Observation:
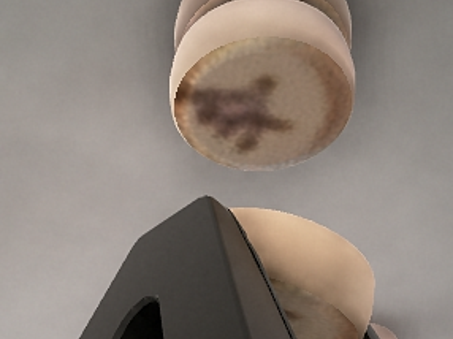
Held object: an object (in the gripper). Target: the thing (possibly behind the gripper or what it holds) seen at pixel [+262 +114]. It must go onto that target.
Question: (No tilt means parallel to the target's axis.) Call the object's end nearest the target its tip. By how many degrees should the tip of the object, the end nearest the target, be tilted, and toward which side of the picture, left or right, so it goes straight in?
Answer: 16.6° to the left
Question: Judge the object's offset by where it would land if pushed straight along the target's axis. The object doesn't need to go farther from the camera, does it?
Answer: No, it doesn't.
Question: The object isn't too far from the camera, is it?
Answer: Yes, it is.
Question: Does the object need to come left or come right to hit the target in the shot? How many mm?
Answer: Left, 1 mm
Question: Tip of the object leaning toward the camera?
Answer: Yes
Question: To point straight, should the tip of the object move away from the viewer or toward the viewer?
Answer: away
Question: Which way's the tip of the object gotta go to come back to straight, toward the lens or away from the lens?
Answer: Away
